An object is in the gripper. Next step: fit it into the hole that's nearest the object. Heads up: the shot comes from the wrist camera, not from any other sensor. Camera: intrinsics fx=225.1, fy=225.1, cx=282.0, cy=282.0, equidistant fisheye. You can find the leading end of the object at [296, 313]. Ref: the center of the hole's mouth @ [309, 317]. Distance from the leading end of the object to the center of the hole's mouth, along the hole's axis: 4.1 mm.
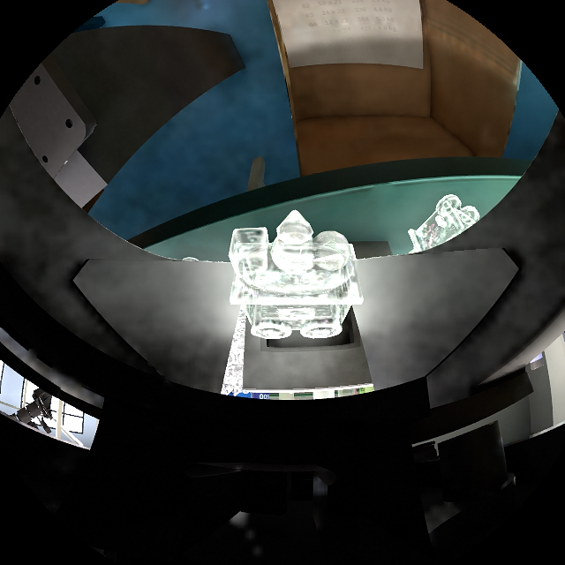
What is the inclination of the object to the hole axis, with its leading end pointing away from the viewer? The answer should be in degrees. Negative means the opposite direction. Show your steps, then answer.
Leading end at [296, 313]
50 mm back along its center line: [293, 263]
If it were straight, that would be at [293, 265]
The difference has a component of 2.2 px away from the viewer
At about 2.0 px/mm, that's 2.2 / 2.0 = 1.1 mm
Its rear end leans asin(1.1 / 50) = 1° that way, so its leading end points toward the viewer
=> -1
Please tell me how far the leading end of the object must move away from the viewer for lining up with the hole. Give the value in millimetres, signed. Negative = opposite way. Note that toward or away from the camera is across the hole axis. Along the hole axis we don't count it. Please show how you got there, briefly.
Leading end at [296, 313], hole at [309, 317]
Gap along the axis ≈ 4.1 mm
Pushed straight in, it lands at [296, 315]
Its miss has a component of 1.9 px away from the viewer
Scale that way ≈ 1.5 px/mm
Offset = 1.9 / 1.5 = 1.3 mm
=> -1.3
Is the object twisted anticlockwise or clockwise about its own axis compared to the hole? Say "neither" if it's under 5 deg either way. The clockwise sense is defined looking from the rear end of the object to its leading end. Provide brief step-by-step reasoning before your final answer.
Across its leading end, its midline runs from [265, 313] to [326, 312]
Matched to the hole, that would run from [265, 314] to [326, 311]
So it's rolled about 1° clockwise
=> neither
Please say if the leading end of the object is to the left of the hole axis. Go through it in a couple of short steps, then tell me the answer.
Leading end at [296, 313], hole at [309, 317]
Gap along the axis ≈ 4.1 mm
Pushed straight in, it lands at [296, 315]
Its miss has a component of 13.2 px to the left
Scale that way ≈ 1.62 px/mm
Offset = 13.2 / 1.62 = 8.1 mm
=> Yes
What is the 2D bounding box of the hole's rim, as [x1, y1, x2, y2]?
[266, 289, 354, 348]
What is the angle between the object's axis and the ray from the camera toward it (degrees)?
24 deg
